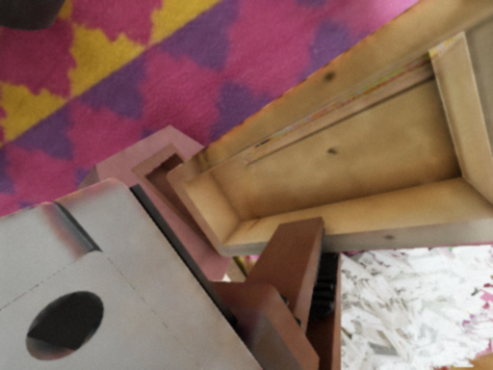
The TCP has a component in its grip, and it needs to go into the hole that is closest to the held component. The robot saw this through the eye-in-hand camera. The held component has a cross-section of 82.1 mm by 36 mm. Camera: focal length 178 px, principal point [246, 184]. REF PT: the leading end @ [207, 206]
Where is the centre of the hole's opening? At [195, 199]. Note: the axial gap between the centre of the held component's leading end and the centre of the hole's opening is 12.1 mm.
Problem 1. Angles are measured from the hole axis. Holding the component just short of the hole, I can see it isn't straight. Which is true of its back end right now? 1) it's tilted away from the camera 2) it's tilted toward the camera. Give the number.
2
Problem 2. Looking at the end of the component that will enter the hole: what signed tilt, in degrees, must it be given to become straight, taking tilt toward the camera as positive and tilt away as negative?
5°
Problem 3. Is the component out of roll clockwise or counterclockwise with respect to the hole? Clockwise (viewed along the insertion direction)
Clockwise
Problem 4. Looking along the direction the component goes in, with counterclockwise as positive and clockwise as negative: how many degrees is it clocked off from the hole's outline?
-10°
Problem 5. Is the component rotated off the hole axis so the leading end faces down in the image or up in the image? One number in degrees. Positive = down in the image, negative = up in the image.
-2
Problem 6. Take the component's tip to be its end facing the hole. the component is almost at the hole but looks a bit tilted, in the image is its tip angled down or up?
its tip is angled up.
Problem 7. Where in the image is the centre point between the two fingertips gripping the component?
[308, 240]
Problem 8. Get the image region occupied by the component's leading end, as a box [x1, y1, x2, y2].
[165, 160, 240, 255]
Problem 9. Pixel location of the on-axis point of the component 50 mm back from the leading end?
[250, 192]
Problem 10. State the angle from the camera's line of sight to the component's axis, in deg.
38°
